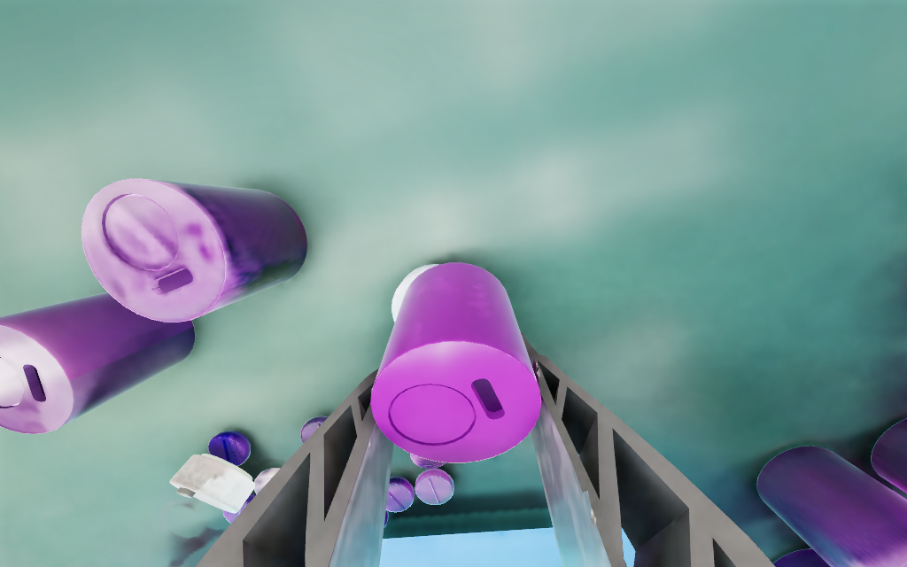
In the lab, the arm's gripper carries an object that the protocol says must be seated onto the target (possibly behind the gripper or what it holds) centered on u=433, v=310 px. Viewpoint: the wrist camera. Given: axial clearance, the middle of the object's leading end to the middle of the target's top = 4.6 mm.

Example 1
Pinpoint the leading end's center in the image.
(456, 312)
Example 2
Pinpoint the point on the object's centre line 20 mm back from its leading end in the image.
(455, 366)
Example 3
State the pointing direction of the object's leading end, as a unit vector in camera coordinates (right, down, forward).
[0.01, -0.43, 0.90]
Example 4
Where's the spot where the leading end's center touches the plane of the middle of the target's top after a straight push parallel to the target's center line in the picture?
(456, 306)
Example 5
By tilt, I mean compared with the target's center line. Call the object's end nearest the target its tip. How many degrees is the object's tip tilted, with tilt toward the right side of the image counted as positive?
-3°
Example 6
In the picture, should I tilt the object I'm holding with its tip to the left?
No
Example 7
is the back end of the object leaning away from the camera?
yes
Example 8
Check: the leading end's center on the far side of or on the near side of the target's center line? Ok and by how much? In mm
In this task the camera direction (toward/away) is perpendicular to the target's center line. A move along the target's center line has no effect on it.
2 mm to the near side
